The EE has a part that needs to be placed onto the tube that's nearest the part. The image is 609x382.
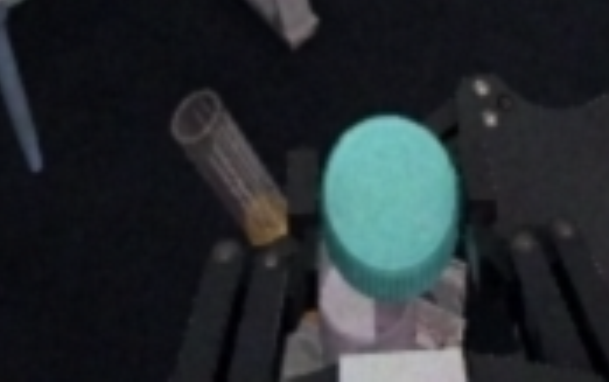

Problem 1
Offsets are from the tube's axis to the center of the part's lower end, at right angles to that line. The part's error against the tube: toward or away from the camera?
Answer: Away

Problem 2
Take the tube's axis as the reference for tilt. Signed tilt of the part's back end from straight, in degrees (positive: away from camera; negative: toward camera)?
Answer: -6°

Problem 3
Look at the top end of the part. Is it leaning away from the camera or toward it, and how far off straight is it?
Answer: Toward the camera, 6 degrees

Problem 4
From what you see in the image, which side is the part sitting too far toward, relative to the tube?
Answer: The right

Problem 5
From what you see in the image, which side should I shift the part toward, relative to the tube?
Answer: The left

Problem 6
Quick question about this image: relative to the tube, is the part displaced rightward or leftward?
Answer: It's displaced rightward.
